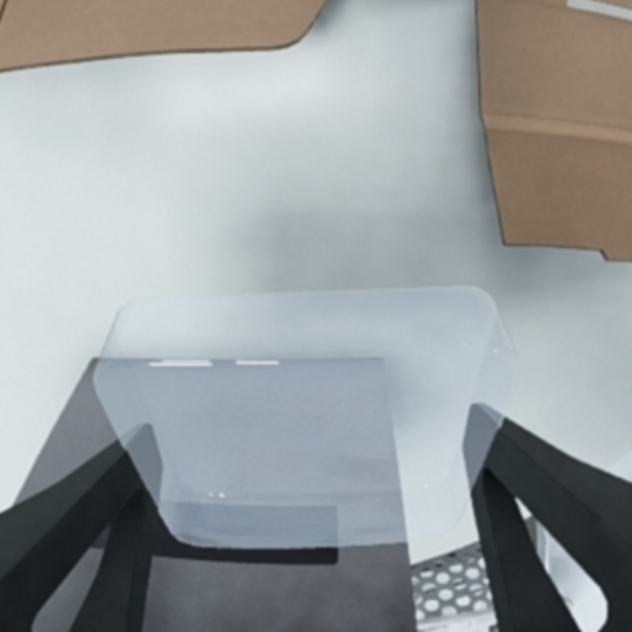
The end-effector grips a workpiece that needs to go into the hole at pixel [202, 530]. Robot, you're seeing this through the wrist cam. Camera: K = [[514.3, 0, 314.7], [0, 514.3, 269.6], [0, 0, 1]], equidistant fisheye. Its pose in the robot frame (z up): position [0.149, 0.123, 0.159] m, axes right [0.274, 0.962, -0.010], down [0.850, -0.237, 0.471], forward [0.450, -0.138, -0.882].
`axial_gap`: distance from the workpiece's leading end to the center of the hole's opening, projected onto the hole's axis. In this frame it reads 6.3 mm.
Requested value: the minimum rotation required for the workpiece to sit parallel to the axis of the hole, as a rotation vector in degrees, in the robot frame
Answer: [-2, -8, 1]
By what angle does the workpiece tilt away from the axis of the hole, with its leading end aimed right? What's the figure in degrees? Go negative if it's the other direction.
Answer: 1
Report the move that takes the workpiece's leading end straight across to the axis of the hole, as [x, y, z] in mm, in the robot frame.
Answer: [-7.4, -30.7, 0.1]
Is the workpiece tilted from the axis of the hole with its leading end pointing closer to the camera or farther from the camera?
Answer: farther
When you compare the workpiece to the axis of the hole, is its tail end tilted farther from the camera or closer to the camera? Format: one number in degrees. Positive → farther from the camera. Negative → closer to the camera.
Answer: -8
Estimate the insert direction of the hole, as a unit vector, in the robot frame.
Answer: [0.97, -0.24, 0.00]
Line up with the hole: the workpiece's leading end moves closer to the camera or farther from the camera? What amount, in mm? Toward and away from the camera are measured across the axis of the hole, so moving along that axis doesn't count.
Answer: farther, 8.2 mm
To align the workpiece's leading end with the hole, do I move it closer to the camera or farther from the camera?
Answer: farther
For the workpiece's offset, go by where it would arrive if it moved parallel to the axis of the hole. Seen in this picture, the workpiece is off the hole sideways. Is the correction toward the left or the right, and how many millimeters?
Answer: Toward the left, 30.5 mm
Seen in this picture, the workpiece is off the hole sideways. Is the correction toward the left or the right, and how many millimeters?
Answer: Toward the left, 30.5 mm
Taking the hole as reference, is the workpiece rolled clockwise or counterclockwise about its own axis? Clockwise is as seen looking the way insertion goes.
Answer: counterclockwise
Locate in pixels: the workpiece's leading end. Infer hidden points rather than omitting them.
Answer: [314, 520]
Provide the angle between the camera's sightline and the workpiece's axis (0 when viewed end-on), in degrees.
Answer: 26°
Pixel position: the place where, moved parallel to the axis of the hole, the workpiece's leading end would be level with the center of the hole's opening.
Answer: [315, 533]
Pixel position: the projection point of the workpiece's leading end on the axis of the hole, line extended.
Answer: [197, 518]
